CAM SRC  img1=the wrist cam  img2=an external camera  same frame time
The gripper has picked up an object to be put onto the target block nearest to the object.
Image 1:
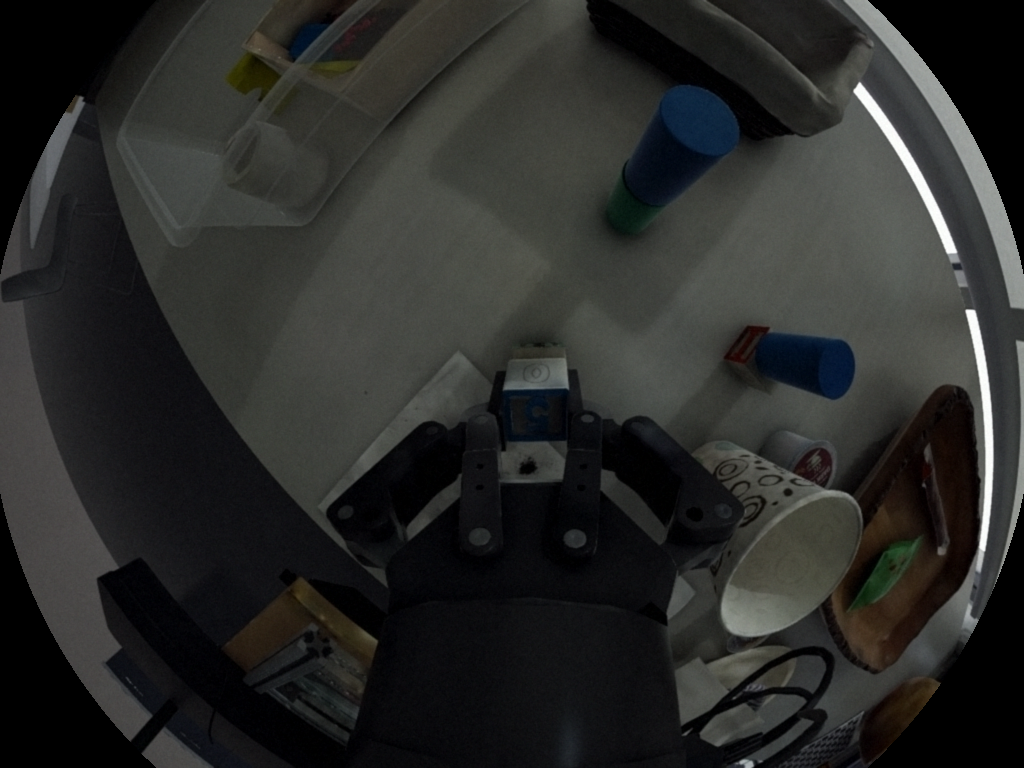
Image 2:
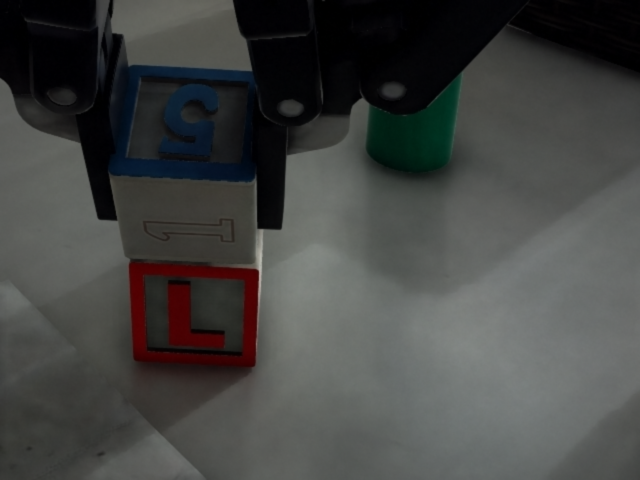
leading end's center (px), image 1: [538, 383]
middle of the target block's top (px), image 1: [539, 374]
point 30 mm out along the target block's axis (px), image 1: [538, 385]
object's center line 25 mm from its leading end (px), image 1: [537, 412]
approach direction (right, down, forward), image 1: [0.09, -0.18, 0.98]
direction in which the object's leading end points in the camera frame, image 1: [0.08, -0.53, 0.85]
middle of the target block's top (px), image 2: [200, 228]
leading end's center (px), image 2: [196, 207]
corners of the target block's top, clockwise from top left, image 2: [145, 191], [264, 197], [259, 269], [127, 262]
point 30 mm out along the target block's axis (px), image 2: [200, 114]
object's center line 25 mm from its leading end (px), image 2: [190, 136]
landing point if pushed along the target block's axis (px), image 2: [196, 236]
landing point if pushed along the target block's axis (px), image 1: [538, 381]
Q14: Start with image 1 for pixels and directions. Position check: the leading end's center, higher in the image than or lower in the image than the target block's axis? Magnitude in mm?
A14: lower, 3.4 mm
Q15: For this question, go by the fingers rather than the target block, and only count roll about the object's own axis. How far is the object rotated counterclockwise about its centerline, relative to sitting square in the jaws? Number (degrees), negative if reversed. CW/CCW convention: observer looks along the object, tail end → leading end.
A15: 0
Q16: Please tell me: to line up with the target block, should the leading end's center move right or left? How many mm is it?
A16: right, 0.5 mm
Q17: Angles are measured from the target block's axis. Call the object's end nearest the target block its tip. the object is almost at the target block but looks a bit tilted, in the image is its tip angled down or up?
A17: its tip is angled up.
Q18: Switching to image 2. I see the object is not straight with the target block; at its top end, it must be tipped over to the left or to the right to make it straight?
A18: It must be tipped to the right.
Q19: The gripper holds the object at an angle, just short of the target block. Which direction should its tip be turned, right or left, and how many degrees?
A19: Left, 3 degrees
